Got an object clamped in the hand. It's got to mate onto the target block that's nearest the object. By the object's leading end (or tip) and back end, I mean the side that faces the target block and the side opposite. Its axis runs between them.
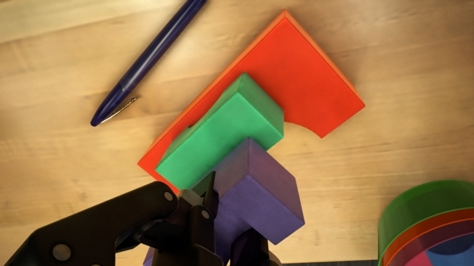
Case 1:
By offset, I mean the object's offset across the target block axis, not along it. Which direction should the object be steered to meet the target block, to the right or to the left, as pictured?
It should be steered to the left.
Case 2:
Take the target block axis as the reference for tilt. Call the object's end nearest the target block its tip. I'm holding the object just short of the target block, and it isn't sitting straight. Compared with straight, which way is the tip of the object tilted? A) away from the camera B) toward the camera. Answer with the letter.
A
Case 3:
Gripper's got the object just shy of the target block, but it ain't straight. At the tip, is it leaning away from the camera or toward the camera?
Away
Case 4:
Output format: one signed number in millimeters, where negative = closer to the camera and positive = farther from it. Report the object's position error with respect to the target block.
20.0
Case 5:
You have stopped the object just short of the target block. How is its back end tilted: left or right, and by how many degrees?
Right, 3°
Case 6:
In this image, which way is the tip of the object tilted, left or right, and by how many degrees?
Left, 3 degrees
